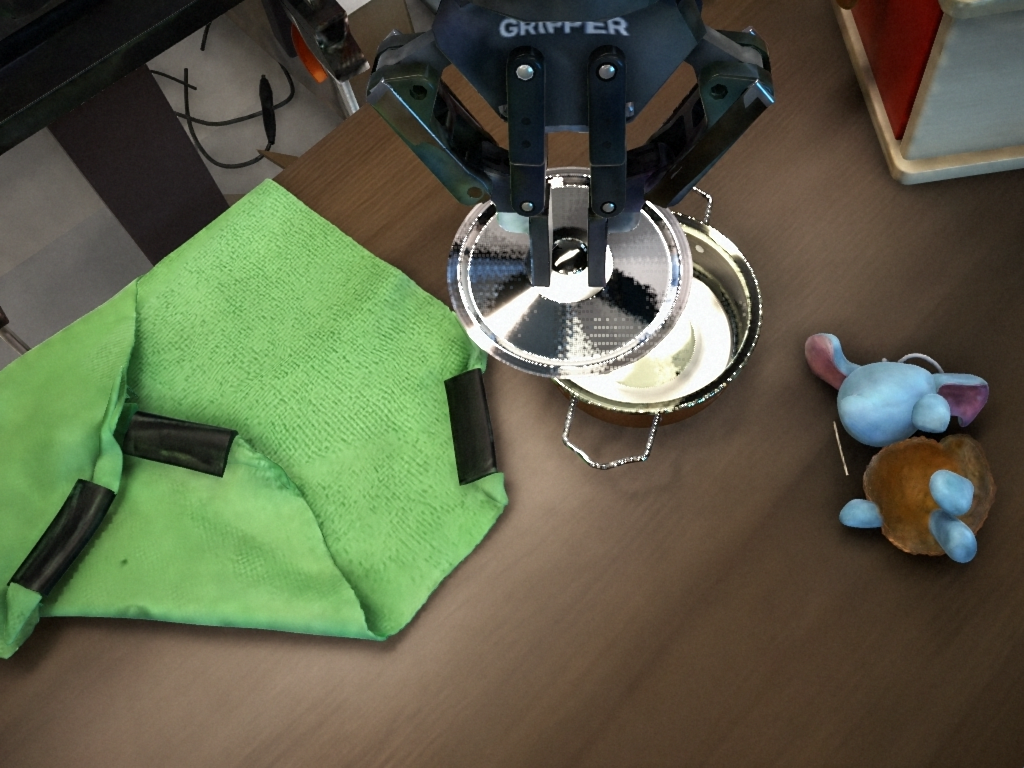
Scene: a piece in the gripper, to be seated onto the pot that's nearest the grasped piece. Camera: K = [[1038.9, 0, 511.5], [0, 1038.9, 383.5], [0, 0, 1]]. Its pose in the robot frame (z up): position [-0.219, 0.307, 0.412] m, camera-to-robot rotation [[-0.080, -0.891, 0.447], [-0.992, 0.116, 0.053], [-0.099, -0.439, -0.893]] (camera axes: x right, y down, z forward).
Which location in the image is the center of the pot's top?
(641, 305)
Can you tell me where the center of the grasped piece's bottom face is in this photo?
(569, 270)
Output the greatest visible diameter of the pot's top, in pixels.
240
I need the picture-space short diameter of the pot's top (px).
205
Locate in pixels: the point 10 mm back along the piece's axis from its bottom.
(568, 257)
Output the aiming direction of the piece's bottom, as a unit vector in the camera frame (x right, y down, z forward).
[0.06, 0.41, 0.91]
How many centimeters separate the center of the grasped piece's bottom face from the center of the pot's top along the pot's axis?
2.50 cm
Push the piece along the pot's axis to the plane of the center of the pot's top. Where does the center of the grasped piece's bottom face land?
(572, 301)
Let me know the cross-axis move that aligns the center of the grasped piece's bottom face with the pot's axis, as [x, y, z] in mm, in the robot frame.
[-5.8, -28.7, 0.0]
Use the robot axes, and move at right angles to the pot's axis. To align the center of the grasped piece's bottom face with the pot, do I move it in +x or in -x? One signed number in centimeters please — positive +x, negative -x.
-0.58
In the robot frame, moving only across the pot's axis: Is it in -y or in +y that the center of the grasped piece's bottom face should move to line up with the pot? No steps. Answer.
-y
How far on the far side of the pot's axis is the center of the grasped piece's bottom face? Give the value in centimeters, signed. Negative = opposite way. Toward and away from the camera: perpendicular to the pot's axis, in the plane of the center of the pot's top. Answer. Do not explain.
0.32
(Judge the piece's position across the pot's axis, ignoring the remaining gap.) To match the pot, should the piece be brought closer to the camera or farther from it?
Closer
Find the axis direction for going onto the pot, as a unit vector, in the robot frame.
[0.00, 0.00, -1.00]
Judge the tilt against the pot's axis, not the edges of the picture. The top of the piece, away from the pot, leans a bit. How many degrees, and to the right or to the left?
2° to the right
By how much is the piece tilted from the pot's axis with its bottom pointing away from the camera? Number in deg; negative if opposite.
2
